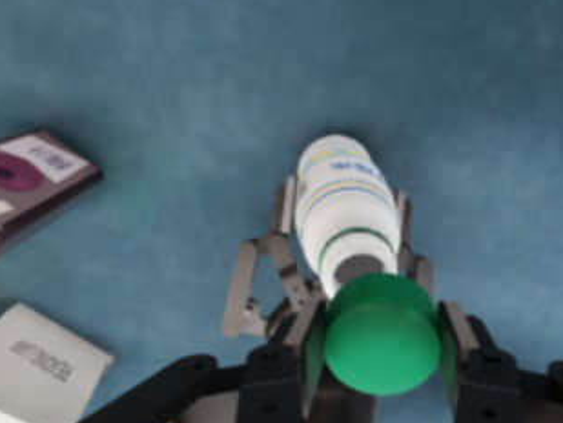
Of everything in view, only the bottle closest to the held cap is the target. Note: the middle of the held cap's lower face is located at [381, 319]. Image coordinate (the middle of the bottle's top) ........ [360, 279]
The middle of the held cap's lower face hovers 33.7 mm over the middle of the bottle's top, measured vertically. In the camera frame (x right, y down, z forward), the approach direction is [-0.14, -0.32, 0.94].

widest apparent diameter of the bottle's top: 75 px
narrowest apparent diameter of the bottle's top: 65 px
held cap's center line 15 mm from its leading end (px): [381, 347]
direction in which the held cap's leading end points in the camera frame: [0.03, -0.35, 0.94]
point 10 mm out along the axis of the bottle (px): [363, 291]
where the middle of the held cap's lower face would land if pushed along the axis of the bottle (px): [369, 275]
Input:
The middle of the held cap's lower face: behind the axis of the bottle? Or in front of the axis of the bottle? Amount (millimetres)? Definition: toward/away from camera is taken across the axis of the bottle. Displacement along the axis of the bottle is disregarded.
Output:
in front, 1.1 mm
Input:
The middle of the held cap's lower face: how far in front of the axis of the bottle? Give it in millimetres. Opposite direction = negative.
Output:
1.1
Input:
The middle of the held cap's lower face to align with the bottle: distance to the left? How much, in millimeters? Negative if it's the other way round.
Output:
4.2
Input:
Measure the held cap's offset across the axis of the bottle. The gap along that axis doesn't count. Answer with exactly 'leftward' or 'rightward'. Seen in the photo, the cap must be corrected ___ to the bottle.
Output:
leftward
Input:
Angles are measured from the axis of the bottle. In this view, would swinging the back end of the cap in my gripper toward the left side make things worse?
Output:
Yes
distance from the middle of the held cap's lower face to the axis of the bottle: 4.4 mm
